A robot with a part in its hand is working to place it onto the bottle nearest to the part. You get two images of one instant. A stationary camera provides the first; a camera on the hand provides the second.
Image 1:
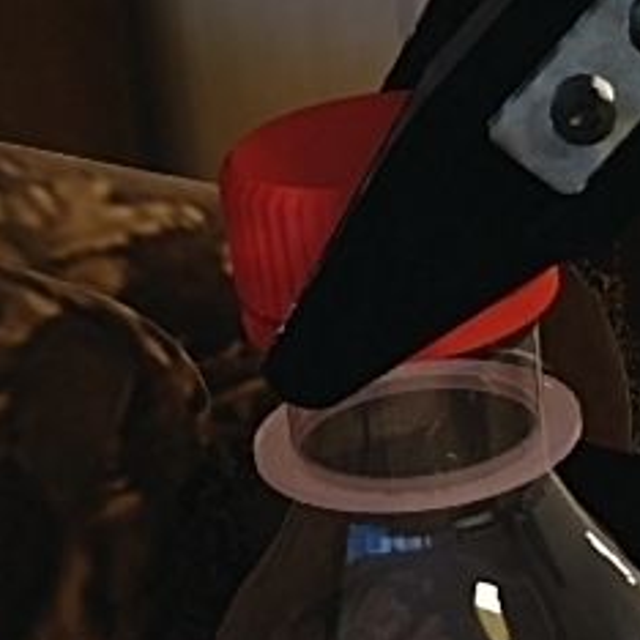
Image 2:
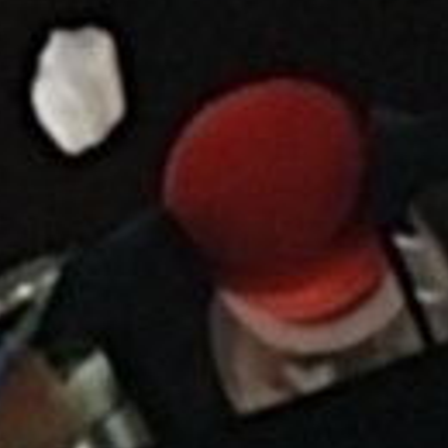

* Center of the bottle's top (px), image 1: [419, 422]
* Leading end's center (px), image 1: [403, 300]
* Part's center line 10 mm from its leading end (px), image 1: [388, 207]
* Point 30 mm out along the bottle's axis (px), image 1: [391, 143]
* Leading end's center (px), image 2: [298, 219]
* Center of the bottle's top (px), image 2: [315, 248]
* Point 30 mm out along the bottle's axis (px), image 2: [268, 183]
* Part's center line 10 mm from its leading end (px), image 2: [280, 193]
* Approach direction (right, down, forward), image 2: [0.26, 0.49, 0.83]
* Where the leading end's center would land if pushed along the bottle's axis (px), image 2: [316, 245]
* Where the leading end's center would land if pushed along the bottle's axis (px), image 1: [416, 420]

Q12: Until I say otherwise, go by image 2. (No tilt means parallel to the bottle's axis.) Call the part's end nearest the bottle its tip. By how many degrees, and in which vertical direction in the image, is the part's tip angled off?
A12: 3° down

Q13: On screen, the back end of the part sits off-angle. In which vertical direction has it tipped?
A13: Up

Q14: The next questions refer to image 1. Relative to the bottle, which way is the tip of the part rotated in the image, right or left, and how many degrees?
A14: Right, 3 degrees

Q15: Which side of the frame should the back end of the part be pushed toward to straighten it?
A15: Right
